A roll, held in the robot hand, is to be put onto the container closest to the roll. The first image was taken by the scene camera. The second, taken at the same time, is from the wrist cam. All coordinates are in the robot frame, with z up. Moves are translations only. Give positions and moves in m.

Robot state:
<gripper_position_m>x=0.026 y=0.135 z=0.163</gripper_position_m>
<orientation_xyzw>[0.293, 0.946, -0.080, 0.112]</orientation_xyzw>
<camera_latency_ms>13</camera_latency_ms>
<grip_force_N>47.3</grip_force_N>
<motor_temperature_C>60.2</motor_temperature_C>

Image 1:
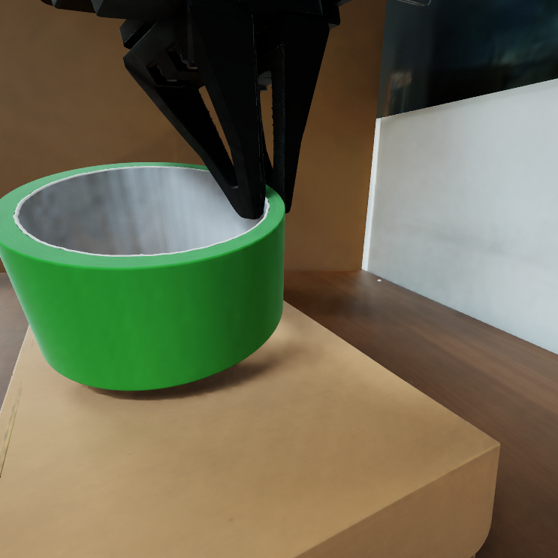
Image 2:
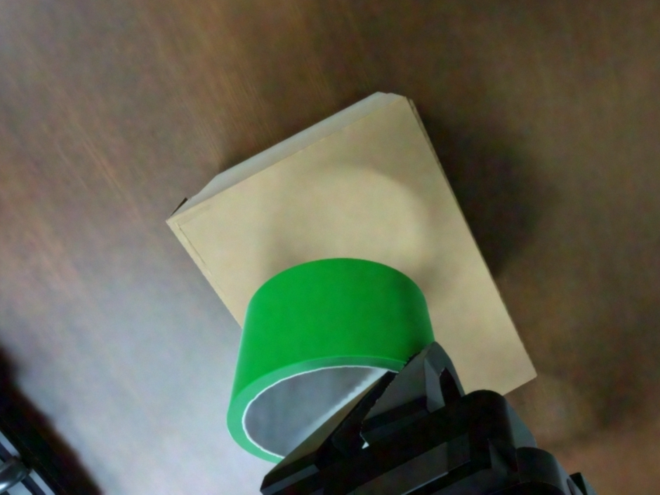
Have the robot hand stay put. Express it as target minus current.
x=0.000 y=0.000 z=0.000
